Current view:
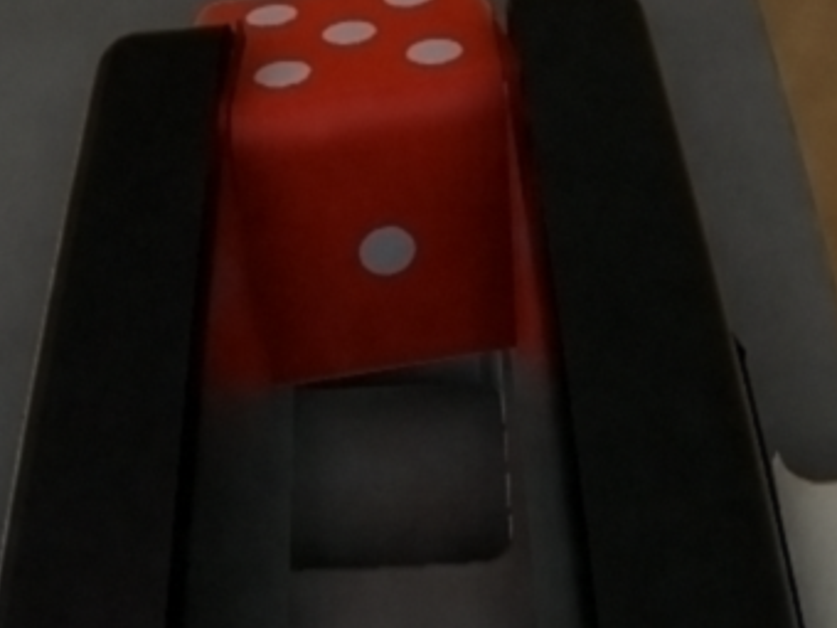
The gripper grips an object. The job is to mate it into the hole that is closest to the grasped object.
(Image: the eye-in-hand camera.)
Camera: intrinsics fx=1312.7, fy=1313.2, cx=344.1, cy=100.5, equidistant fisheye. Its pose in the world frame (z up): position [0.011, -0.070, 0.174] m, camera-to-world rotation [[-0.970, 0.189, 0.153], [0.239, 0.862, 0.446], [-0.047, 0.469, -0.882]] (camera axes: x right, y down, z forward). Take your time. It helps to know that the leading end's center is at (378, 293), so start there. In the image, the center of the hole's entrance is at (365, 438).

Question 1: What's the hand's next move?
Swing the object's rear end 4 degrees to the left and 21 degrees nearer to the camera, pivoting on its leading end. Turn it 10 degrees clockwise, as seen from its rear end. Move the object 0.0024 m to the left. Then guide it straight in.
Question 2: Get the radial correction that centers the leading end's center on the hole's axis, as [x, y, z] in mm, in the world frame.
[2.4, -0.2, 0.2]
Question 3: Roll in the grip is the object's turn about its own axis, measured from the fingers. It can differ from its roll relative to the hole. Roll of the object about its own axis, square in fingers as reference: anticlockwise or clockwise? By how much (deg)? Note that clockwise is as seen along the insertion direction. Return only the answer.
8 degrees anticlockwise
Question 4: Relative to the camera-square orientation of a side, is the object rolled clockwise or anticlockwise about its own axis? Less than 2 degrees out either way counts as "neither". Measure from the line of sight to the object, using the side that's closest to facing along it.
anticlockwise
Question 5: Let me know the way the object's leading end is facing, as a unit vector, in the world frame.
[0.13, 0.99, 0.02]
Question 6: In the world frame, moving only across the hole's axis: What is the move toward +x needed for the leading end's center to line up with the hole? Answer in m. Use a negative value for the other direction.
0.0024
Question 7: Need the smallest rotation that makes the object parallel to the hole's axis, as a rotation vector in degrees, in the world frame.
[-21, 3, 0]
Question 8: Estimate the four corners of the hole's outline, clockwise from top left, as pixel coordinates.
(235, 327), (497, 312), (513, 560), (220, 572)
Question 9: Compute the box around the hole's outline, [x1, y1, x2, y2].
[220, 312, 513, 572]
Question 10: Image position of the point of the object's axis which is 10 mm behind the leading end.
(360, 129)
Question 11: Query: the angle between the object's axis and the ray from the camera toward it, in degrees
55
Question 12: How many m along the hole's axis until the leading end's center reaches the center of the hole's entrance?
0.0165 m
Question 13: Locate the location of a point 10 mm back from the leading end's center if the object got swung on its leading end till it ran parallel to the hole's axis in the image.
(358, 178)
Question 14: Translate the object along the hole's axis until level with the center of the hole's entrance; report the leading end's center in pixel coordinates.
(403, 433)
